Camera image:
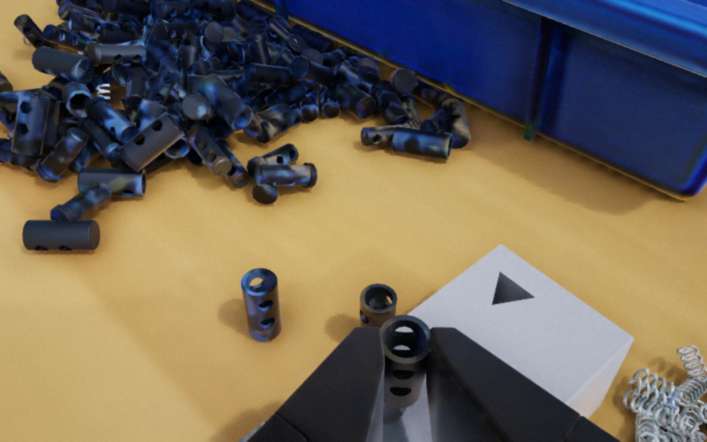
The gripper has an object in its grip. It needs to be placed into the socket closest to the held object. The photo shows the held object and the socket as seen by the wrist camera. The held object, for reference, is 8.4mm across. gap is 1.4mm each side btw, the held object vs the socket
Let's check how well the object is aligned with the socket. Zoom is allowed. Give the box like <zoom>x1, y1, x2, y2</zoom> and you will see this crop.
<zoom>320, 262, 500, 442</zoom>
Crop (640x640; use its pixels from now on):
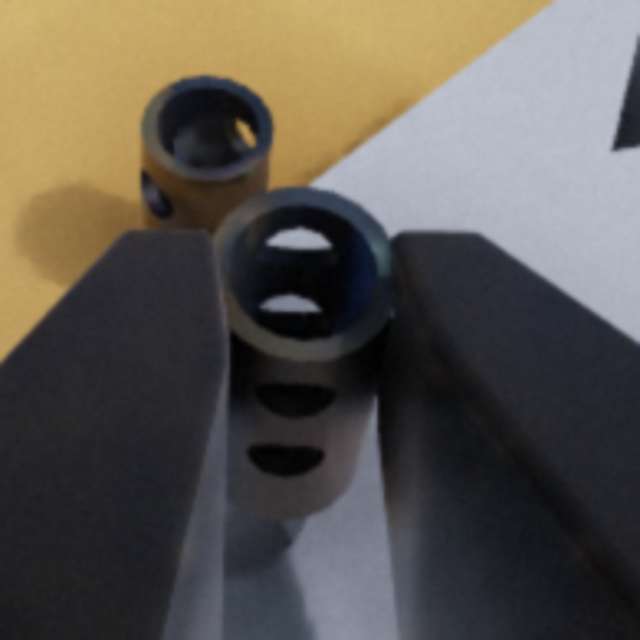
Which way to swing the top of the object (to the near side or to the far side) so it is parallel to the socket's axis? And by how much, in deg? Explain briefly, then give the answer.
If it were straight, the object would be seen about 31° from end-on
It's seen about 24° from end-on
Its top leans 31 - 24 = 7° to the near side, so its bottom points to the far side
=> far side, 7 degrees
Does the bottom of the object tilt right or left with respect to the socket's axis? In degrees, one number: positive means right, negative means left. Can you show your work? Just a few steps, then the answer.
Bottom at [277, 441]
10 mm back along its center line: [291, 352]
If it were straight, that would be at [287, 327]
The difference has a component of 4.8 px right
At about 21.65 px/mm, that's 4.8 / 21.65 = 0.2 mm
Its top leans asin(0.2 / 10) = 1° that way, so its bottom points left
=> -1
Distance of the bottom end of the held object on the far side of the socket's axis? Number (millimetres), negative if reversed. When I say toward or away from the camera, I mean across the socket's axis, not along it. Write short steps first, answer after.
Bottom at [277, 441], socket at [207, 478]
Gap along the axis ≈ 7.4 mm
Pushed straight in, it lands at [270, 517]
Its miss has a component of 33.7 px to the near side
Scale that way ≈ 17.23 px/mm
Offset = 33.7 / 17.23 = 2.0 mm
=> -2.0
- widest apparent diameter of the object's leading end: 172 px
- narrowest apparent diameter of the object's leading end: 159 px
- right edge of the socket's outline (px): [316, 487]
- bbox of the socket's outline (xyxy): [100, 385, 314, 577]
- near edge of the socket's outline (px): [199, 577]
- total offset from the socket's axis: 3.9 mm
